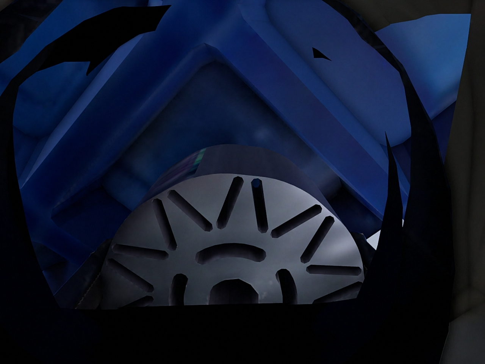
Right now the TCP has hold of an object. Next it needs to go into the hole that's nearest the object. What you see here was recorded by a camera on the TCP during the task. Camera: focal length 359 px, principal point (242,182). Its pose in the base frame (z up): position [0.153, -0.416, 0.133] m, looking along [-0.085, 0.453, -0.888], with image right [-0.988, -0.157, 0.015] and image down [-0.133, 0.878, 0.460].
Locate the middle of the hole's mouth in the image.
(219,219)
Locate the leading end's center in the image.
(234,238)
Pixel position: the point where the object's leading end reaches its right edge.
(330,242)
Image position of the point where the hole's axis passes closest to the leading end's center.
(217,240)
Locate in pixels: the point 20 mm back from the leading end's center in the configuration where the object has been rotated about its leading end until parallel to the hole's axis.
(234,274)
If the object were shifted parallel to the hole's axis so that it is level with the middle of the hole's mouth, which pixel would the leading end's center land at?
(234,218)
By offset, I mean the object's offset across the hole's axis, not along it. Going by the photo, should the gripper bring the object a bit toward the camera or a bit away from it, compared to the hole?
A bit away from the camera, 1 mm.
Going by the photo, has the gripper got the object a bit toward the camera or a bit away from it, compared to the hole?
A bit toward the camera, 1 mm.
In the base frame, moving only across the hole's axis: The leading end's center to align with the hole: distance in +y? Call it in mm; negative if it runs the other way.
2
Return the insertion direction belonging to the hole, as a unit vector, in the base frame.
[0.00, 0.00, -1.00]
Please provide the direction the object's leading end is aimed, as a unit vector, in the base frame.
[-0.03, 0.19, -0.98]
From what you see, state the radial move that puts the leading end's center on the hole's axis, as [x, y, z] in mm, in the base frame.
[6.6, 1.6, 0.0]
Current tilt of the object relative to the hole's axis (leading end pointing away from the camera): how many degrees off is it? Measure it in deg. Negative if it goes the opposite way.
11
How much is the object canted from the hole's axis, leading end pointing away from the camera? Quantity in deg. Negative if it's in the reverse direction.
11
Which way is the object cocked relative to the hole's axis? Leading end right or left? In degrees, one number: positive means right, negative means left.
1
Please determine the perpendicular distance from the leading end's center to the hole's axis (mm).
7 mm
